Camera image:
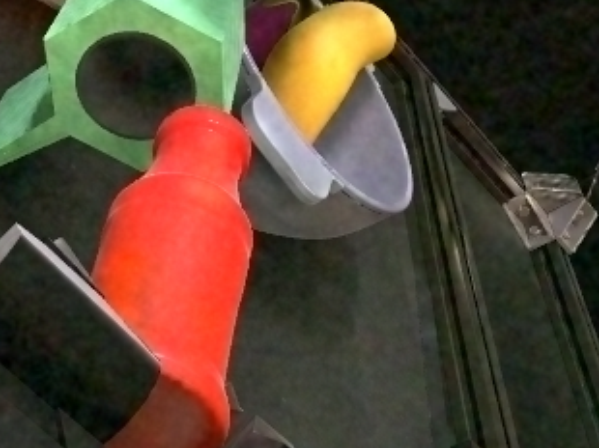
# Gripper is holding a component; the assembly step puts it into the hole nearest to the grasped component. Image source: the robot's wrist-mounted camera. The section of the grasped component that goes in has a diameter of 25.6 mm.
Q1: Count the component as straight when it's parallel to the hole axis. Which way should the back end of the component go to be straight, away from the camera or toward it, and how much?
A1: Toward the camera, 6 degrees.
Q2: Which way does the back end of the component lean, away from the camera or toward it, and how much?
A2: Away from the camera, 6 degrees.
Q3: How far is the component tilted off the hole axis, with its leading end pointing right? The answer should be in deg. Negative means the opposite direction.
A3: 1
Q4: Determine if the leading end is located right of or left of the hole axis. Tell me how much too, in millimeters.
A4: right, 19.0 mm
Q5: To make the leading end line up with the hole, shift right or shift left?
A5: left
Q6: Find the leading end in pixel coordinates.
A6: [204, 142]
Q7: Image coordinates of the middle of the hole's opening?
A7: [135, 87]
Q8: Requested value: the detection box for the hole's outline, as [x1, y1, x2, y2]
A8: [79, 35, 191, 136]
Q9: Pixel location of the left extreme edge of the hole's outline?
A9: [80, 70]
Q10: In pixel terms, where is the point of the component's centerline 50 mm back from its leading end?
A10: [159, 305]
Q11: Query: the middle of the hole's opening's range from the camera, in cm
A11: 22.8 cm
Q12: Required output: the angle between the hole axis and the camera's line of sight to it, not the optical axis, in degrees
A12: 31°
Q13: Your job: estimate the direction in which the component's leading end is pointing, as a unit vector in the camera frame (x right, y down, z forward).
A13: [0.23, -0.63, 0.74]
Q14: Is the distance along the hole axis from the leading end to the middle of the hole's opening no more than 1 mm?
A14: no
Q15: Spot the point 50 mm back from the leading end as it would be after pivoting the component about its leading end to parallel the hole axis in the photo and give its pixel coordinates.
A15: [169, 288]
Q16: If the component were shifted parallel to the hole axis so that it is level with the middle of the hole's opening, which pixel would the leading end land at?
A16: [214, 98]
